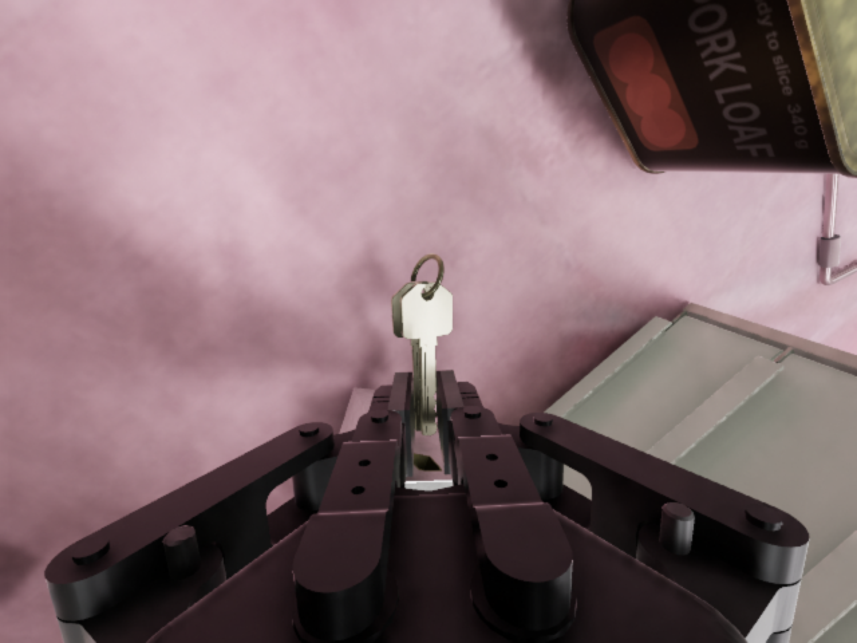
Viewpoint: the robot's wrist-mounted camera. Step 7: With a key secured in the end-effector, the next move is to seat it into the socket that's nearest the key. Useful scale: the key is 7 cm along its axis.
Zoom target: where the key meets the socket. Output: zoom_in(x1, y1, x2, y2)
zoom_in(360, 320, 520, 480)
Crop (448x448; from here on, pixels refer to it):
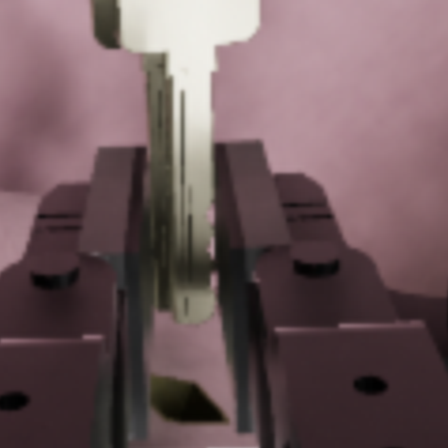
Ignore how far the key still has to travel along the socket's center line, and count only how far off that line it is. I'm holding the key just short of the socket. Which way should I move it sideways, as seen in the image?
Right.
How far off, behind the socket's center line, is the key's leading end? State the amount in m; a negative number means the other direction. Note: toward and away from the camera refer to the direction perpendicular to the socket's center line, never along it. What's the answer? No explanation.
+0.0130
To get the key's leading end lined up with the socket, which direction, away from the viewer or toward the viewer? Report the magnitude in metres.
0.0130 m toward
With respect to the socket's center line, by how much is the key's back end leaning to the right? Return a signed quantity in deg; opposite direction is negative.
-19.7
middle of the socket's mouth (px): (177, 398)
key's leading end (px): (183, 317)
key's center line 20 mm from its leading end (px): (179, 184)
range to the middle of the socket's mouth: 16.0 cm
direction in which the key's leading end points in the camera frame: [0.02, 0.97, 0.23]
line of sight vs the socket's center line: 59.4°
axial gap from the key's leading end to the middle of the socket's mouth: 0.0043 m
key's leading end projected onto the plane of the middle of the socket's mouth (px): (173, 343)
